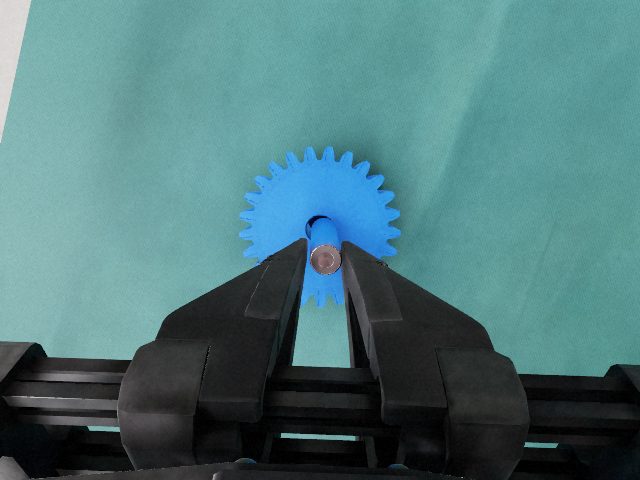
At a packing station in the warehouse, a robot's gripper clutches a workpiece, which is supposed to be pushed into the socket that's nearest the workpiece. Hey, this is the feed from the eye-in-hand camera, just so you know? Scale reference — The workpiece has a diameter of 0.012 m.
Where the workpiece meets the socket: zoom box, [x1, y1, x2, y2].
[270, 180, 370, 280]
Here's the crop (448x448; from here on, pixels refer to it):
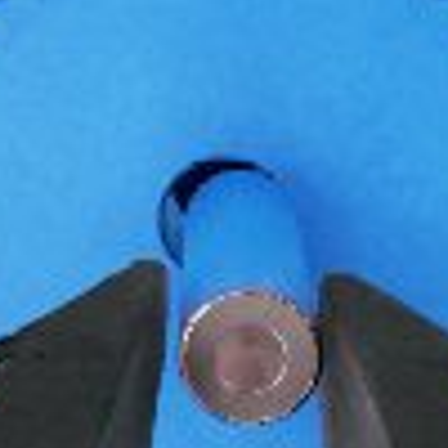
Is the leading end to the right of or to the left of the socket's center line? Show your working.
Leading end at (240, 223), socket at (224, 220)
Gap along the axis ≈ 3.6 mm
Pushed straight in, it lands at (239, 219)
Its miss has a component of 15.1 px to the right
Scale that way ≈ 9.0 px/mm
Offset = 15.1 / 9.0 = 1.7 mm
Answer: right
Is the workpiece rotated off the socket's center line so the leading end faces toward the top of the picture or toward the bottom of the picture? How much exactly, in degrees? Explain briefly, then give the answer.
Leading end at (240, 223)
50 mm back along its center line: (250, 358)
If it were straight, that would be at (253, 298)
The difference has a component of 61.0 px toward the bottom of the picture
At about 12.12 px/mm, that's 61.0 / 12.12 = 5.0 mm
Its tail end leans asin(5.0 / 50) = 6° that way, so its leading end points toward the top of the picture
Answer: up, 6 degrees
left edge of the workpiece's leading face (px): (185, 223)
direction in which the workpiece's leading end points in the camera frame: [-0.01, -0.24, 0.97]
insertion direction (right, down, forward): [-0.01, -0.15, 0.99]
